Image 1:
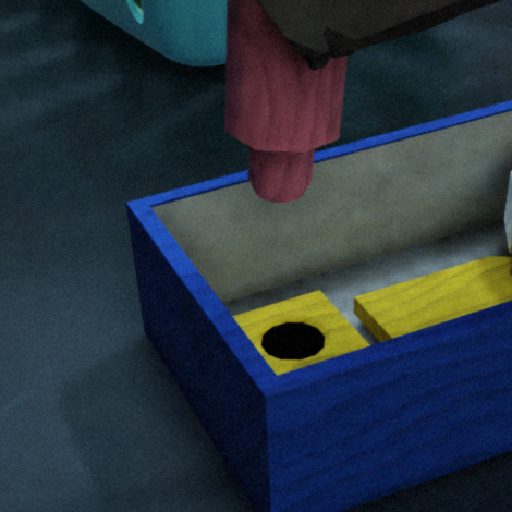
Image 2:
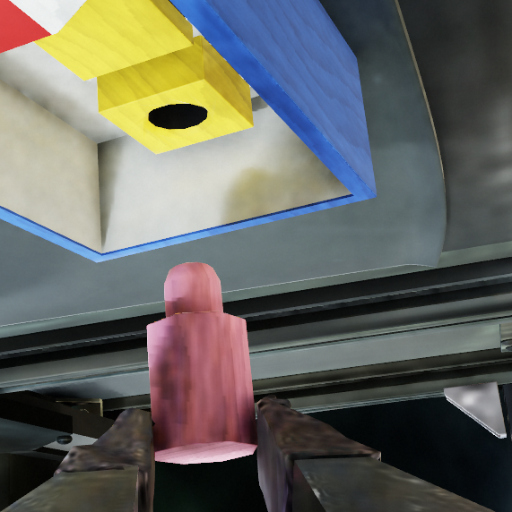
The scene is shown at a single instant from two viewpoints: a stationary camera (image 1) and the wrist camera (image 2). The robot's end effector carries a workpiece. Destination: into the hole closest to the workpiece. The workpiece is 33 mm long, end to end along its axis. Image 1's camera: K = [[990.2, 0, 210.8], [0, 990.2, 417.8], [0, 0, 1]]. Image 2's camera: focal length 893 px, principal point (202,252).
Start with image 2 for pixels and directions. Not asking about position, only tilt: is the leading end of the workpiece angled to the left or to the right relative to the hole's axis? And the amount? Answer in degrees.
0 degrees

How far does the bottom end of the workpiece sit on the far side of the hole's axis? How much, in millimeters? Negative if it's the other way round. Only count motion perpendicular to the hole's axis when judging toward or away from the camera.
1.7

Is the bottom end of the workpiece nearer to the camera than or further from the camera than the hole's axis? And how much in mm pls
further, 1.7 mm

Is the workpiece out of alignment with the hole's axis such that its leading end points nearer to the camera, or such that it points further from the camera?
further

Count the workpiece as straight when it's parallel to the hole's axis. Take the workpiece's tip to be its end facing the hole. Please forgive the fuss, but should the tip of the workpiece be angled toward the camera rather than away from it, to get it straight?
Yes

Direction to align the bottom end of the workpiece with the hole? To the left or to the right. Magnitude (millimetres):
left, 0.3 mm
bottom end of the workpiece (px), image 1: (279,191)
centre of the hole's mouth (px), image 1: (292,336)
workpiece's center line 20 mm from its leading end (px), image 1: (286,68)
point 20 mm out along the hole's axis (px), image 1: (290,239)
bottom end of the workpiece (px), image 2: (190,269)
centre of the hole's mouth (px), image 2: (178,120)
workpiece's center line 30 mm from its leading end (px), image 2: (204,435)
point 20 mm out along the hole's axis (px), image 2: (185,219)
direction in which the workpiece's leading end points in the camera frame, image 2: [-0.08, -0.92, 0.39]
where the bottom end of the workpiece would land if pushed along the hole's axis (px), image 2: (180,124)
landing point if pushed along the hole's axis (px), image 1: (283,337)
